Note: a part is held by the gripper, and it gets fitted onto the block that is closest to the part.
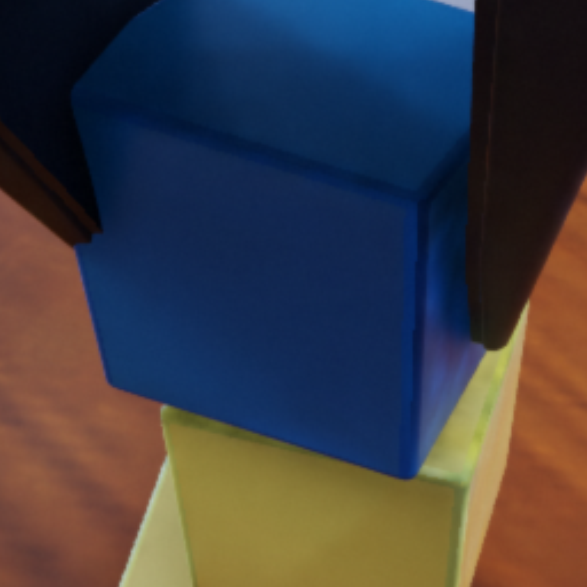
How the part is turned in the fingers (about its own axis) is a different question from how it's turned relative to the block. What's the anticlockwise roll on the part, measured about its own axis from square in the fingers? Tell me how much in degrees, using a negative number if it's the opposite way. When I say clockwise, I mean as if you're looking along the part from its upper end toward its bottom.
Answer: -12.1

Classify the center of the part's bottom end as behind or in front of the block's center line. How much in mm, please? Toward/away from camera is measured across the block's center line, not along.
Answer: 2.6 mm in front

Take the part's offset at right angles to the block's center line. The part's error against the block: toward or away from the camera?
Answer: Toward

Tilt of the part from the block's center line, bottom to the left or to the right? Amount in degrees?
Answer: 0.4° right

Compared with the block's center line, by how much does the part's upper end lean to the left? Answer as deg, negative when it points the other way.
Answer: +0.4

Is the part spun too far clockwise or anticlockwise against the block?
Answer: clockwise

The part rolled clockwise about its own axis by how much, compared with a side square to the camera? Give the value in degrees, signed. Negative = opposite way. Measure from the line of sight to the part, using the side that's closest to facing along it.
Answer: +27.4

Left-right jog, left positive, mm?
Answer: -2.7 mm

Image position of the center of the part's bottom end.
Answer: [334, 336]

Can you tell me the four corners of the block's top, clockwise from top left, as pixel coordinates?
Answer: [276, 228], [533, 284], [470, 483], [150, 417]

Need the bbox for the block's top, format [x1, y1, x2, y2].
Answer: [150, 228, 533, 483]

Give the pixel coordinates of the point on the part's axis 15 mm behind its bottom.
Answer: [329, 206]

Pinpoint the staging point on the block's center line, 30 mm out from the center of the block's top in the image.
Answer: [363, 66]

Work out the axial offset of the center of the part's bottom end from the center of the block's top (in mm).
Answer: 3.2

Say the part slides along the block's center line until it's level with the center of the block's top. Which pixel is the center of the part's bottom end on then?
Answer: [335, 360]

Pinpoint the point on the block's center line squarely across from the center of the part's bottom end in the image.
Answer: [363, 319]
